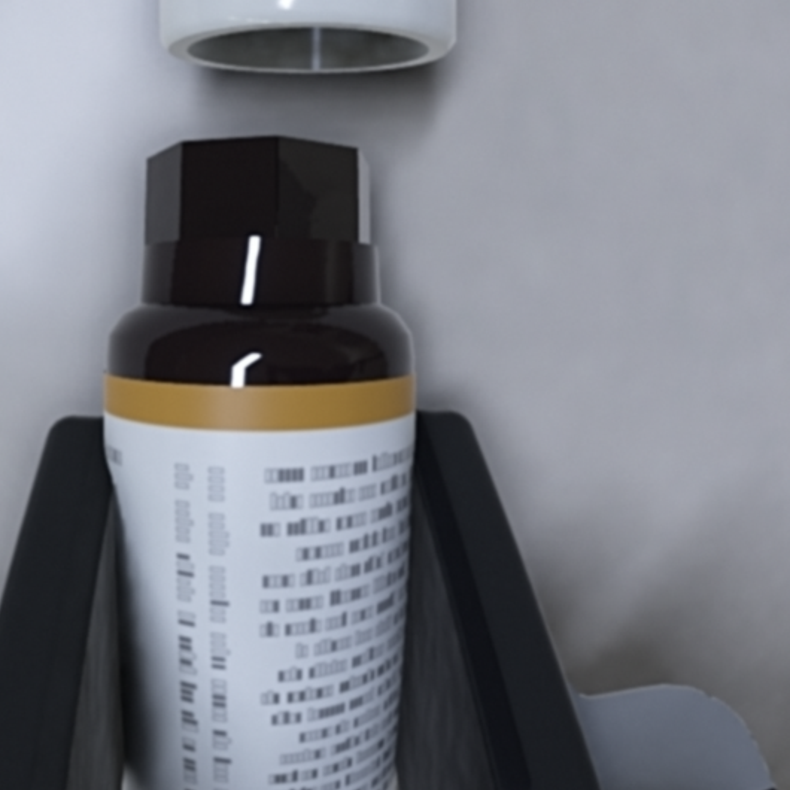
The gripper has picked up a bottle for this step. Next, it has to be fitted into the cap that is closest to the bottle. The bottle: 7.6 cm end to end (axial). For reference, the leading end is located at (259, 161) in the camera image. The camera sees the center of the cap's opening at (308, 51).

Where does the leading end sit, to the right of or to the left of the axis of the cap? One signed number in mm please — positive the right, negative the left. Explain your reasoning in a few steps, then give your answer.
Leading end at (259, 161), cap at (308, 51)
Gap along the axis ≈ 8.4 mm
Pushed straight in, it lands at (259, 57)
Its miss has a component of 48.2 px to the left
Scale that way ≈ 12.76 px/mm
Offset = 48.2 / 12.76 = 3.8 mm
So: -3.8

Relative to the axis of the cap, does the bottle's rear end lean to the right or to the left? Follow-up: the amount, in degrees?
0 degrees

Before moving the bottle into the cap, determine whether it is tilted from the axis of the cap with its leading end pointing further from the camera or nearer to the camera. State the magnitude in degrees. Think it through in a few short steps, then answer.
If it were straight, the bottle would be seen about 88° from end-on
It's seen about 78° from end-on
Its rear end leans 88 - 78 = 10° nearer to the camera, so its leading end points further from the camera
So: Further, 10 degrees

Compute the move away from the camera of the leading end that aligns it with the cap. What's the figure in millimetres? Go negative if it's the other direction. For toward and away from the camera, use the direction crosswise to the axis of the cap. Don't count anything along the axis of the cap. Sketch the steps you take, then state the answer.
Leading end at (259, 161), cap at (308, 51)
Gap along the axis ≈ 8.4 mm
Pushed straight in, it lands at (259, 57)
Its miss has a component of 5.7 px further from the camera
Scale that way ≈ 2.2 px/mm
Offset = 5.7 / 2.2 = 2.6 mm
So: -2.6

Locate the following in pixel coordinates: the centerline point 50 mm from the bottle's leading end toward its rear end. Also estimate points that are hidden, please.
(259, 741)

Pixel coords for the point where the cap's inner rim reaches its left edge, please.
(186, 52)

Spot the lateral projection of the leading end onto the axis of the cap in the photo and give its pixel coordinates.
(308, 160)
